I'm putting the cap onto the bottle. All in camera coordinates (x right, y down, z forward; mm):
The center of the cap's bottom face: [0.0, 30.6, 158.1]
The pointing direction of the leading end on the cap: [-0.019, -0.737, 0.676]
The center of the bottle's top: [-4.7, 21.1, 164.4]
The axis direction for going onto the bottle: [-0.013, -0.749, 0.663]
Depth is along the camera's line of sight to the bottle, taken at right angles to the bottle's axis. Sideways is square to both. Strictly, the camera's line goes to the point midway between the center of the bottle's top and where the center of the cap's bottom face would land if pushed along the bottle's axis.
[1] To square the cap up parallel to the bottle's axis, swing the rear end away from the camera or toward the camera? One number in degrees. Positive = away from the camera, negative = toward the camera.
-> 1.0
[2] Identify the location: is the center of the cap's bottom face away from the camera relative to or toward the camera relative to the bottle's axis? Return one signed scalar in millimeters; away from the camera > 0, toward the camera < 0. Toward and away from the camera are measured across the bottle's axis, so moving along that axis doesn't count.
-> 1.5
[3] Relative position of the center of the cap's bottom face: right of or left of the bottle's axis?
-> Right
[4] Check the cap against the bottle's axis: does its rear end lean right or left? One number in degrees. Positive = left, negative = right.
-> -0.4
